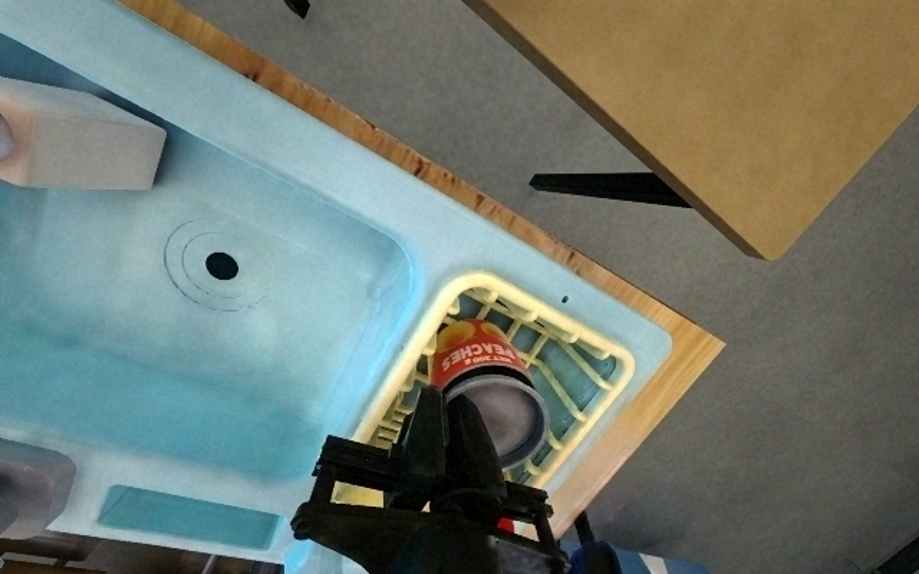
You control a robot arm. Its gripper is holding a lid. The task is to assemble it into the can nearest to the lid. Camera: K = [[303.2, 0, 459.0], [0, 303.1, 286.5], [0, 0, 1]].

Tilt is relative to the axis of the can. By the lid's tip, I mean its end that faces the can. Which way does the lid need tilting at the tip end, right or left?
Left
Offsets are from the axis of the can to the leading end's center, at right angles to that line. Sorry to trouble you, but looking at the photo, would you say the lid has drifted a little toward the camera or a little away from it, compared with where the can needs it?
away
